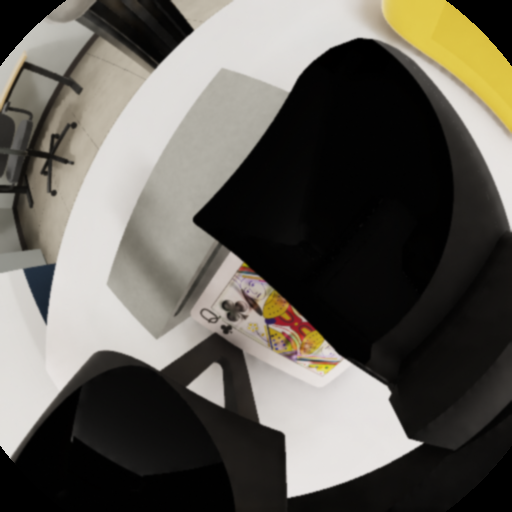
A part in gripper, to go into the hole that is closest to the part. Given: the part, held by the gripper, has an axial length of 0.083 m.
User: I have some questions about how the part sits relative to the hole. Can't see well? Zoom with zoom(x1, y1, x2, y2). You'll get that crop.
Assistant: zoom(140, 150, 420, 430)
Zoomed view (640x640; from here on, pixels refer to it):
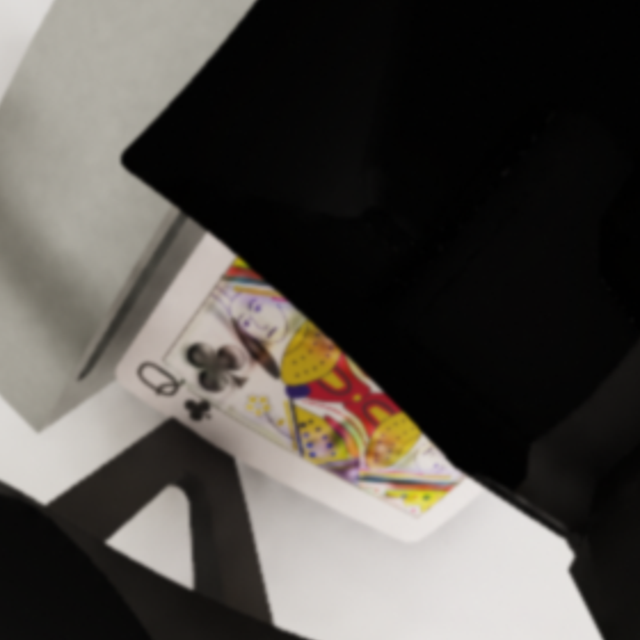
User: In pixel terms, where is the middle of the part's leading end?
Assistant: (176, 277)
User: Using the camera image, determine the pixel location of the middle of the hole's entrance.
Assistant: (156, 259)
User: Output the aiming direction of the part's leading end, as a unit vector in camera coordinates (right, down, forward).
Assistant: [-0.82, -0.57, -0.10]
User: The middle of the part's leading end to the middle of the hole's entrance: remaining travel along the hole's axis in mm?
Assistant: 3.5 mm
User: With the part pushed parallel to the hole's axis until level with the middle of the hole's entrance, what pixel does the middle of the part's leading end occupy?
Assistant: (161, 265)
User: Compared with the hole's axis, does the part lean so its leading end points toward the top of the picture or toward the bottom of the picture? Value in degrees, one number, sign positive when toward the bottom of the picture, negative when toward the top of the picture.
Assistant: 5
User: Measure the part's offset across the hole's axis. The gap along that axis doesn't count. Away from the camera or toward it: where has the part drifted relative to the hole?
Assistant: Away from it
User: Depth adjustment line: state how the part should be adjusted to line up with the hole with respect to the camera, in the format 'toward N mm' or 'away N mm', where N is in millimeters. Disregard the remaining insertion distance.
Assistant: toward 5.4 mm
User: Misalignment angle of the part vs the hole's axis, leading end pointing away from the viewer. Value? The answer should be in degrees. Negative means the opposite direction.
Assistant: -13
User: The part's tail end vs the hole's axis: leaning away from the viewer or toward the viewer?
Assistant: Away
